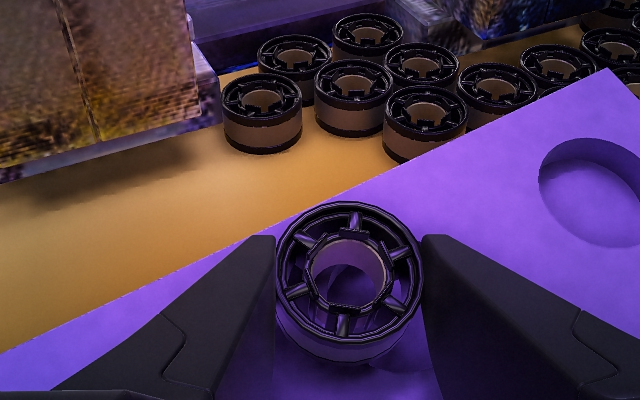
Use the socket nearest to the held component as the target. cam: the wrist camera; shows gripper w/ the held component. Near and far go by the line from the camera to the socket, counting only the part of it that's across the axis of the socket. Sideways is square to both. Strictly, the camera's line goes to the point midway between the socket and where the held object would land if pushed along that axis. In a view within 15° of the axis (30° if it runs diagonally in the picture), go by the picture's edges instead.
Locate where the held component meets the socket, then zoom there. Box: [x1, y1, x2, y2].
[140, 10, 530, 400]
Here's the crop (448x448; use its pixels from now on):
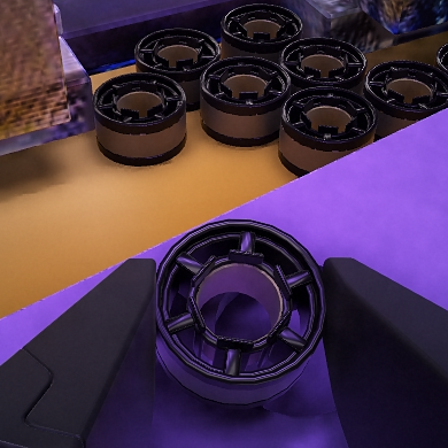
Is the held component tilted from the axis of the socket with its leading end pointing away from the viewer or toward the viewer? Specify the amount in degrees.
Away, 1°
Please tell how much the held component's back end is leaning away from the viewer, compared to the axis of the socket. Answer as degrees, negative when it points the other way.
-1
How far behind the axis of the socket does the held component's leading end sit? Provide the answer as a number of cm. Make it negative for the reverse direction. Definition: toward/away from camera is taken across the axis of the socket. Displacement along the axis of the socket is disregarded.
-0.4
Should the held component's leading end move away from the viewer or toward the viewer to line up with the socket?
Away
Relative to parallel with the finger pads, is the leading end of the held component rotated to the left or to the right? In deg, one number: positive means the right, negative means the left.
0
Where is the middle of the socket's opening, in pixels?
(296, 334)
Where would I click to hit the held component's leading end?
(233, 329)
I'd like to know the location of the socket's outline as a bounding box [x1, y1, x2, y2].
[214, 260, 378, 416]
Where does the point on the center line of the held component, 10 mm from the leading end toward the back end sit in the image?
(238, 306)
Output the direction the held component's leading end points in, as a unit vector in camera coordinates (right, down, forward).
[-0.05, 0.47, 0.88]
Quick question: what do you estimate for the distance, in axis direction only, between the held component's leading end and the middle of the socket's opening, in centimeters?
0.2 cm
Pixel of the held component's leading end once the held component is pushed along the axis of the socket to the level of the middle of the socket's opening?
(232, 333)
